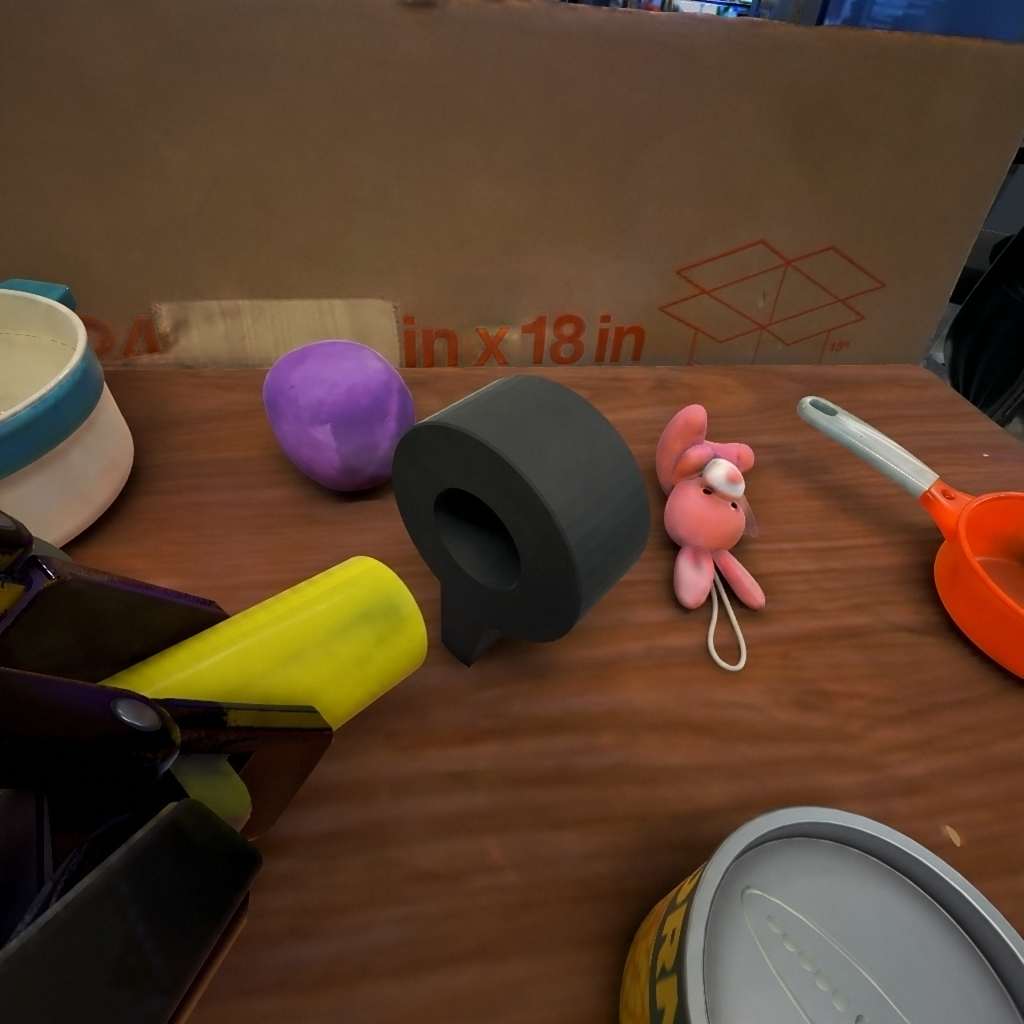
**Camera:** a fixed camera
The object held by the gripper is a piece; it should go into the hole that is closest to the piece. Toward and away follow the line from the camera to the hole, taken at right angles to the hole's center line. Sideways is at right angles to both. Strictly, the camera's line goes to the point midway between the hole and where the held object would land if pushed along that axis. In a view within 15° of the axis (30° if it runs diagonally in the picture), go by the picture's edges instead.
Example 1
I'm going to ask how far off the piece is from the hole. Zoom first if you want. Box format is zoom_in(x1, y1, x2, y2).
zoom_in(130, 350, 540, 760)
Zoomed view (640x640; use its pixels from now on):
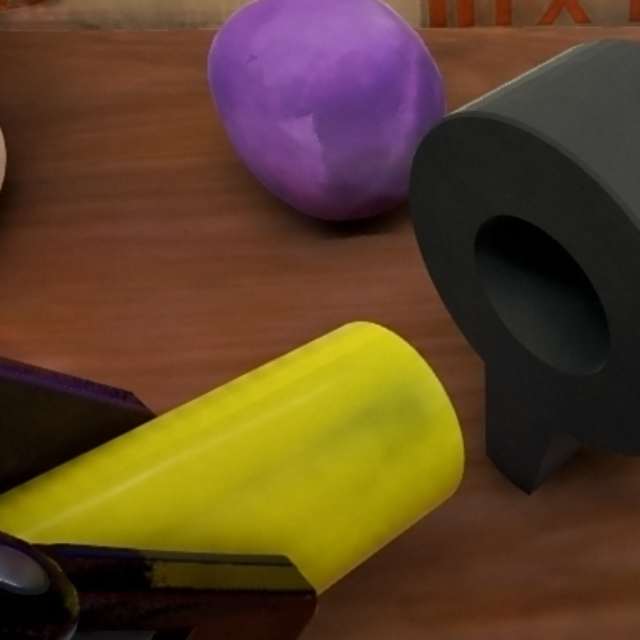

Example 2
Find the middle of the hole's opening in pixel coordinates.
(538, 297)

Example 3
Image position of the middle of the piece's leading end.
(394, 412)

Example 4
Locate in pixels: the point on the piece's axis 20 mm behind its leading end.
(277, 483)

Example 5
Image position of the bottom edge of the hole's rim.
(595, 372)

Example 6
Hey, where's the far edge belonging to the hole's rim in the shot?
(504, 324)

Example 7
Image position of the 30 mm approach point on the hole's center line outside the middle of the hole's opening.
(397, 405)

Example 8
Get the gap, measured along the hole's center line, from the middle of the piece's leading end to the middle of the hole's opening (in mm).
30.5

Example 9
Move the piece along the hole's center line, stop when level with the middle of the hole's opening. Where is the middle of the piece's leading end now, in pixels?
(536, 303)

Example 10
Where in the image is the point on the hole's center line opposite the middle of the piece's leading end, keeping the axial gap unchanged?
(395, 406)

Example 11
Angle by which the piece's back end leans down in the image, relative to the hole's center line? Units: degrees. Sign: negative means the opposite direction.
-6

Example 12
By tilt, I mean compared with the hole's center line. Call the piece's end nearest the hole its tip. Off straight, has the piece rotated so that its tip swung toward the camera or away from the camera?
Away from the camera

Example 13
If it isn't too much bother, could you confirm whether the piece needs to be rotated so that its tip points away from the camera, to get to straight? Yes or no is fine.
No

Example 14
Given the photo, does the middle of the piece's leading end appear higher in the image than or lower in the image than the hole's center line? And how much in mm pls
0.6 mm lower

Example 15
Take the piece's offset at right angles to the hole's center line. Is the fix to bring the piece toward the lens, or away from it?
Toward the lens, 1.9 mm.
